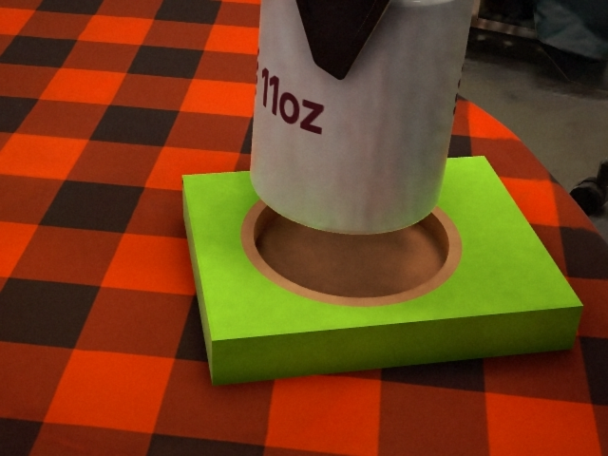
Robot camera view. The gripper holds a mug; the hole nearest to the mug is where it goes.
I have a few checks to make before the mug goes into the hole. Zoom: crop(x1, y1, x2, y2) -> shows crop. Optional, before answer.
crop(180, 10, 530, 360)
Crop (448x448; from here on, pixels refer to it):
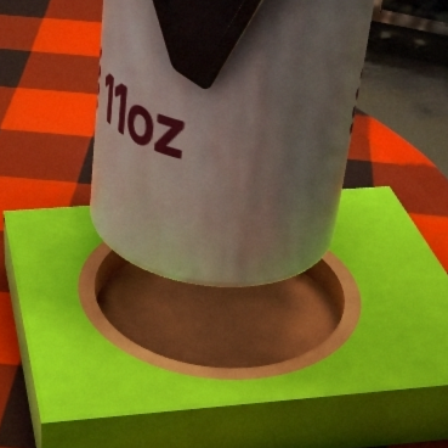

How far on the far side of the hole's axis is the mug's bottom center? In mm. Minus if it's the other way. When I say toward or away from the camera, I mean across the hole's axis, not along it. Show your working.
Bottom at (211, 223), hole at (219, 288)
Gap along the axis ≈ 18.0 mm
Pushed straight in, it lands at (207, 268)
Its miss has a component of 19.5 px away from the camera
Scale that way ≈ 1.66 px/mm
Offset = 19.5 / 1.66 = 11.7 mm
Answer: 11.7

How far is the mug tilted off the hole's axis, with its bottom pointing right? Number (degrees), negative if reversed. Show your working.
Bottom at (211, 223)
50 mm back along its center line: (226, 86)
If it were straight, that would be at (221, 87)
The difference has a component of 4.9 px right
At about 3.18 px/mm, that's 4.9 / 3.18 = 1.5 mm
Its tail end leans asin(1.5 / 50) = 2° that way, so its bottom points left
Answer: -2

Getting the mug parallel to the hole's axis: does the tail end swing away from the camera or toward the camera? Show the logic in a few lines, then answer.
Bottom at (211, 223)
50 mm back along its center line: (226, 86)
If it were straight, that would be at (221, 87)
The difference has a component of 2.4 px away from the camera
At about 1.4 px/mm, that's 2.4 / 1.4 = 1.7 mm
Its tail end leans asin(1.7 / 50) = 2° that way, so its bottom points toward the camera
Answer: Toward

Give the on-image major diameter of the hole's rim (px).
250 px

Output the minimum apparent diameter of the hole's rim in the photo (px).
146 px

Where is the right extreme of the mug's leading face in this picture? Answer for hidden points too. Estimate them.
(332, 236)

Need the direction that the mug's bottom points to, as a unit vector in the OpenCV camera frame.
[-0.07, 0.84, 0.54]

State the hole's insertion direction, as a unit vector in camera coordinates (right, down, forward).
[-0.04, 0.82, 0.56]
